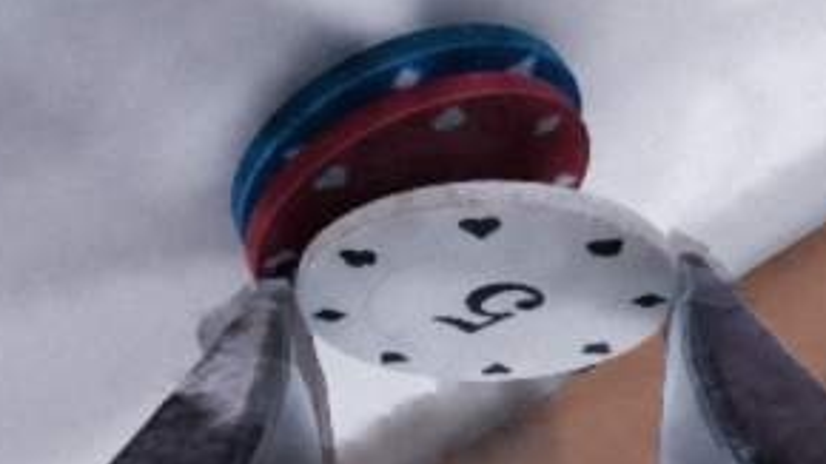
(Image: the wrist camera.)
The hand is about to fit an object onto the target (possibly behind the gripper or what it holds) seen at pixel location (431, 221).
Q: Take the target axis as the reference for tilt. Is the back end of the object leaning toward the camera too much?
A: Yes
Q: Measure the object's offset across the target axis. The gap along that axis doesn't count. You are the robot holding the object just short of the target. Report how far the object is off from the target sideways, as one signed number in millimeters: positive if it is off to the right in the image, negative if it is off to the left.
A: +2.5 mm
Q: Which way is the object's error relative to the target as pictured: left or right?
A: Right
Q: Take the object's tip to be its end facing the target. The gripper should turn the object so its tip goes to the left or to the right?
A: So the tip goes to the left.
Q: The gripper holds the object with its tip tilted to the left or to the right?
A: The tip is tilted to the right.
